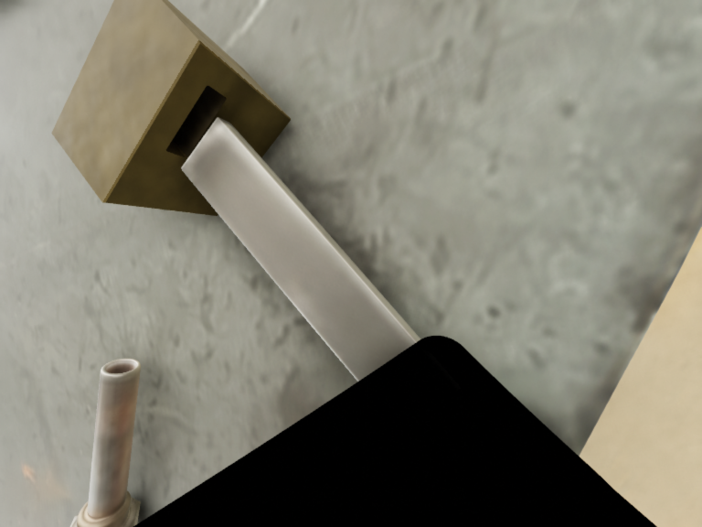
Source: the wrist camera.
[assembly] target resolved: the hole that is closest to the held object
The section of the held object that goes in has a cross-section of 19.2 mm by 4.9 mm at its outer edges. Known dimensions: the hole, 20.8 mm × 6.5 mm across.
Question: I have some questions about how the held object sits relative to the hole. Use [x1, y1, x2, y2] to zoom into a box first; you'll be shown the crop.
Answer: [90, 60, 400, 370]
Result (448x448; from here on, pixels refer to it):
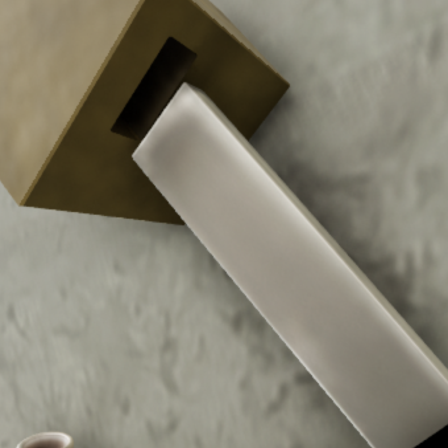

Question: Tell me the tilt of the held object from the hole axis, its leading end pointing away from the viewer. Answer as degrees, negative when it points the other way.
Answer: -5.7

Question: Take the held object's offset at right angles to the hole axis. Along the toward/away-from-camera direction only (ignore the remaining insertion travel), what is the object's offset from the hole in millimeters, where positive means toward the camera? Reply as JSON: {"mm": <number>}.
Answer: {"mm": -5}

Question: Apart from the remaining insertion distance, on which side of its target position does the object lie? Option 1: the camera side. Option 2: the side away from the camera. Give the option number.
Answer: 2

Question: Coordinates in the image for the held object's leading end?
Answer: [165, 122]

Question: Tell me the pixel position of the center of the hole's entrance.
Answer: [153, 92]

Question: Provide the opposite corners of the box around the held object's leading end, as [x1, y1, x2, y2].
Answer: [129, 78, 201, 160]

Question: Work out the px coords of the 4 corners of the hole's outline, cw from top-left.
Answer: [169, 35], [198, 55], [140, 141], [109, 131]

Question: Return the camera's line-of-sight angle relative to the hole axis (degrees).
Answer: 43.6°

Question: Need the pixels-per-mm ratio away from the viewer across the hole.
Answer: 4.9

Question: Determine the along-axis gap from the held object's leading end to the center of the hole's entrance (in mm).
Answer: 2 mm

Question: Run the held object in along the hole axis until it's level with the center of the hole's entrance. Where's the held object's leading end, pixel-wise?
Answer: [159, 115]

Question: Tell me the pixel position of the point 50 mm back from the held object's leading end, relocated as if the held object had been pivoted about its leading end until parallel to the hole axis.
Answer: [326, 311]
